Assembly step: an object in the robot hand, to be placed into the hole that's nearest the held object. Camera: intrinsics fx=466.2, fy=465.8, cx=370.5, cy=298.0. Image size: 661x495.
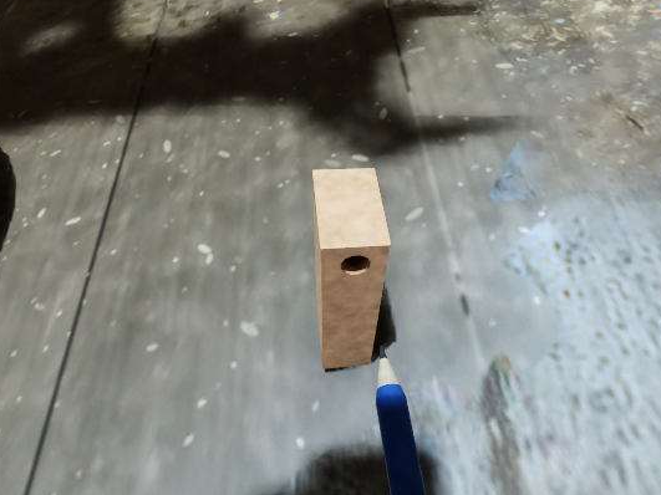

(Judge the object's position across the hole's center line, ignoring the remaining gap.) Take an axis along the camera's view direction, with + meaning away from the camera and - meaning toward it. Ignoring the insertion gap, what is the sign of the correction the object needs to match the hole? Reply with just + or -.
-
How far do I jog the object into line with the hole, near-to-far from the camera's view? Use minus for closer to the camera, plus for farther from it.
-4.5 mm
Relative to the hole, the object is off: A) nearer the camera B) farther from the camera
B
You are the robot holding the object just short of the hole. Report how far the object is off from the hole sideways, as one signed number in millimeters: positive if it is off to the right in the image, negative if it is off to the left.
+3.3 mm
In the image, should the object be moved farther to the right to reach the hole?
No
